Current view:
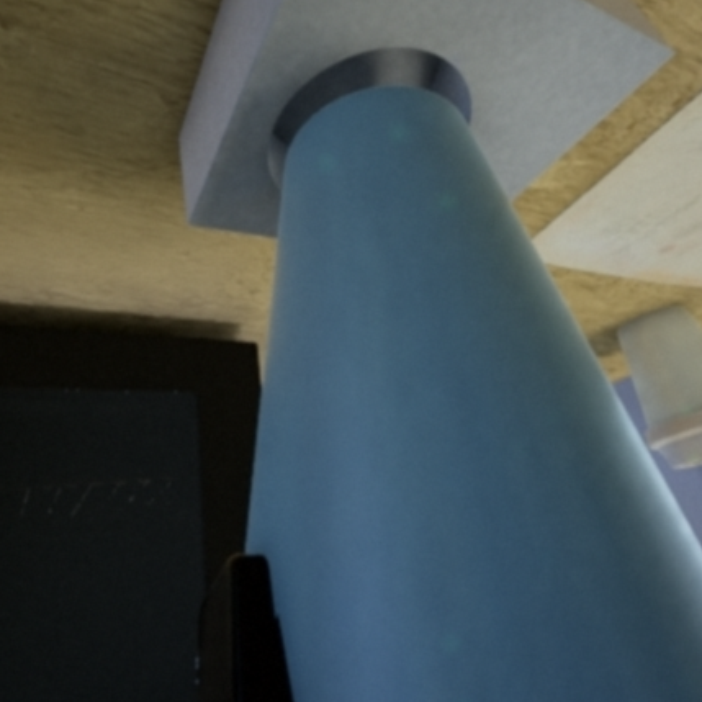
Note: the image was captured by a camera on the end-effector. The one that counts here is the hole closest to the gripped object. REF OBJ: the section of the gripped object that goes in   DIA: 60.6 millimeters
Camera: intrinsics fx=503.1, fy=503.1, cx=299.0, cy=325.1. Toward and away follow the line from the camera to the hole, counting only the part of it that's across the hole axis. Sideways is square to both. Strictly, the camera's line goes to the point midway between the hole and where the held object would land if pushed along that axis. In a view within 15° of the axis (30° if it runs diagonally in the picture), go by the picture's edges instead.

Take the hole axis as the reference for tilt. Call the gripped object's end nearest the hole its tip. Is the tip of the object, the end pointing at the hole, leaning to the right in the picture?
Yes
